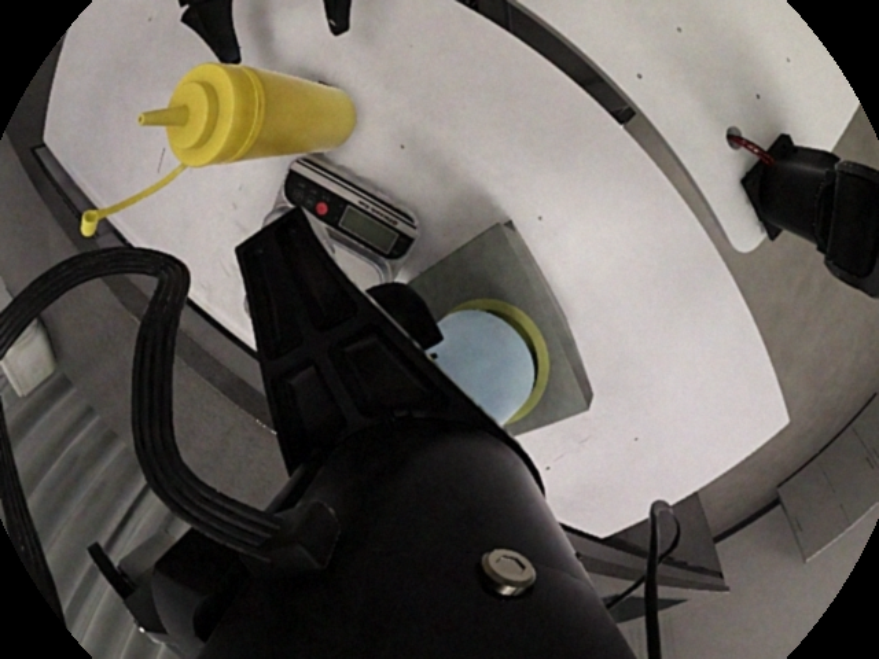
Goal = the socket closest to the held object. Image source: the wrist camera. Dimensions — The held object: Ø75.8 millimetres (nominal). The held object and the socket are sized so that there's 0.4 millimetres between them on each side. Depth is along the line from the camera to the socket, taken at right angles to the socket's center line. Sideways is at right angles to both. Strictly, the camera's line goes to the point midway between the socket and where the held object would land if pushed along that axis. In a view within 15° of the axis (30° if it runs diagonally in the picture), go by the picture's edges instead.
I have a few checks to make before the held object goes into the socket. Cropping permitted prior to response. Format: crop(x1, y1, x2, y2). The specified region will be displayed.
crop(380, 250, 590, 460)
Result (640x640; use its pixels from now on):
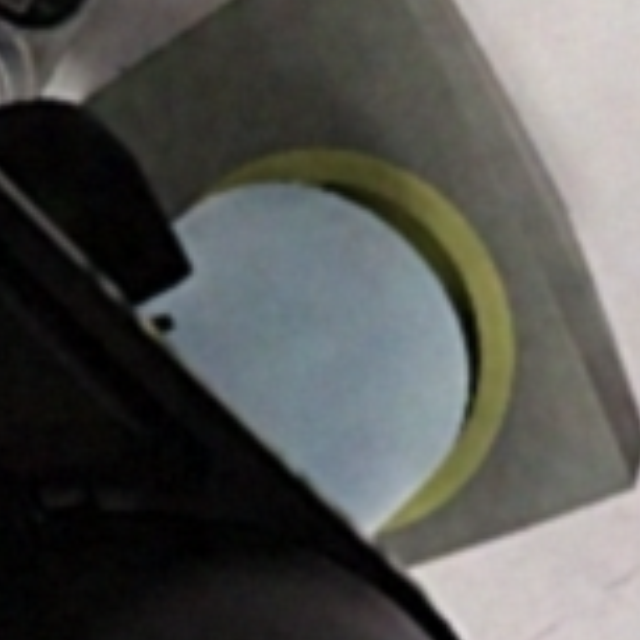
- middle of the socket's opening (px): (315, 349)
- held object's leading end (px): (295, 356)
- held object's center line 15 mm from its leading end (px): (260, 387)
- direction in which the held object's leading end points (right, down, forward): [0.54, -0.32, 0.78]
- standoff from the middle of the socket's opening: 18 mm
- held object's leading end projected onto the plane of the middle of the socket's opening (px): (328, 341)

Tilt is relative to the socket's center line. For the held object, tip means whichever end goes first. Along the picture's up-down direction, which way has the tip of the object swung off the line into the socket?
Upward

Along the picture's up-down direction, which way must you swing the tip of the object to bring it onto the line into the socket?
Downward

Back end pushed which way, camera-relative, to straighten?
Toward the camera.

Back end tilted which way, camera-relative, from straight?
Away from the camera.

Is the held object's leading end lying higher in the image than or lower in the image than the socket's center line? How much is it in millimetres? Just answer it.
0 mm

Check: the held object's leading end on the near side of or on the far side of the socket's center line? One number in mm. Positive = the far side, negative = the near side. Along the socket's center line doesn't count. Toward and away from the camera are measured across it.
-4

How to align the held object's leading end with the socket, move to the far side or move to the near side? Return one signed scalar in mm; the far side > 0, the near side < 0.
+4
